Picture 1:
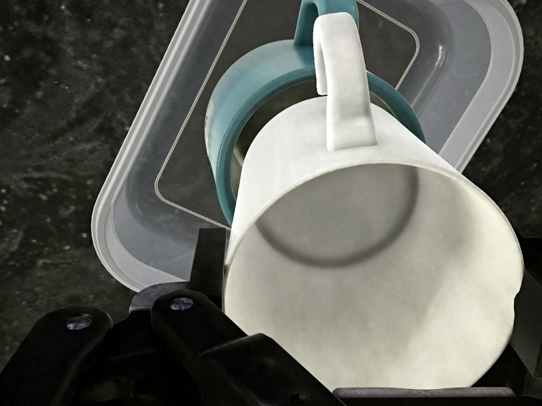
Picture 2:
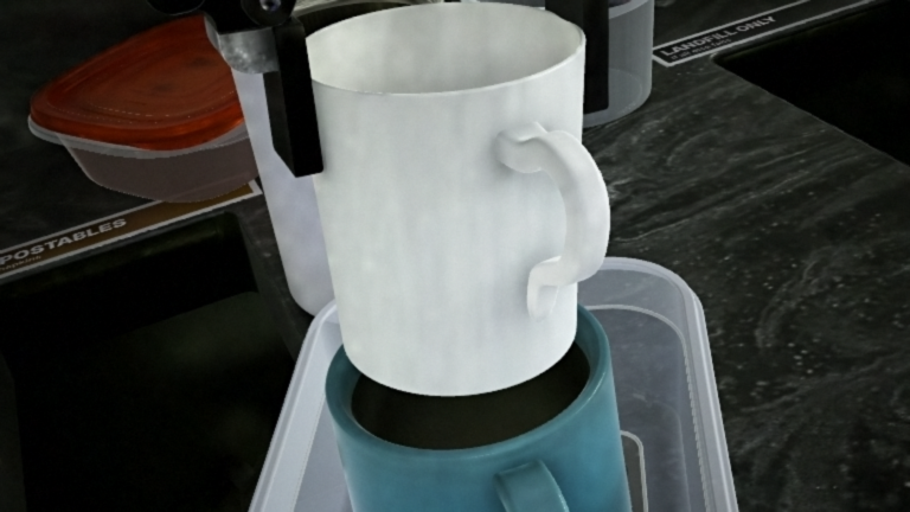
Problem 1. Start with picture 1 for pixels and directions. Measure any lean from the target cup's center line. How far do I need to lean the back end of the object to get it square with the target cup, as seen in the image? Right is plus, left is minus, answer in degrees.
6°

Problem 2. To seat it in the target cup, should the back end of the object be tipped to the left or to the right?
right

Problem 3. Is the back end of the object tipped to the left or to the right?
left
